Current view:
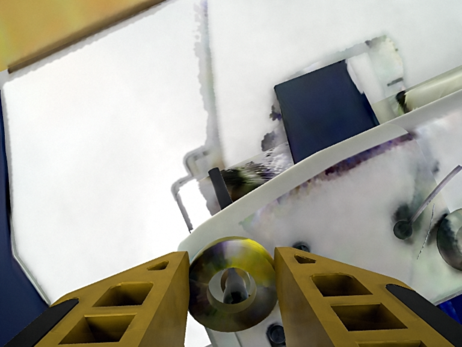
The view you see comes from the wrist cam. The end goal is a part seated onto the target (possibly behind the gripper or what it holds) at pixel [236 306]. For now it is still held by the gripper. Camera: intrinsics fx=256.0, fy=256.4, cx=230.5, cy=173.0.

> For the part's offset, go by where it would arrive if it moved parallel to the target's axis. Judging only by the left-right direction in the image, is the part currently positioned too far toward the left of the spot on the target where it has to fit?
Yes
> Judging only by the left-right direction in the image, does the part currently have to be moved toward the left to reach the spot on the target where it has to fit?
No
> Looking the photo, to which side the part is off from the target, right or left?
Left
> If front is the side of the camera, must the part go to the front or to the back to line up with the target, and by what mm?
To the back, 14.2 mm.
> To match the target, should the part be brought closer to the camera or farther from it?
Farther
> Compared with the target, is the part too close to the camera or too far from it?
Too close
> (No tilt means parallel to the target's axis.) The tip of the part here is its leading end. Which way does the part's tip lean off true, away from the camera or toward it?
Toward
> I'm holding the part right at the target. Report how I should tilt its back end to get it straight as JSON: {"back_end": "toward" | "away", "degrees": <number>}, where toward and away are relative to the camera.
{"back_end": "toward", "degrees": 11}
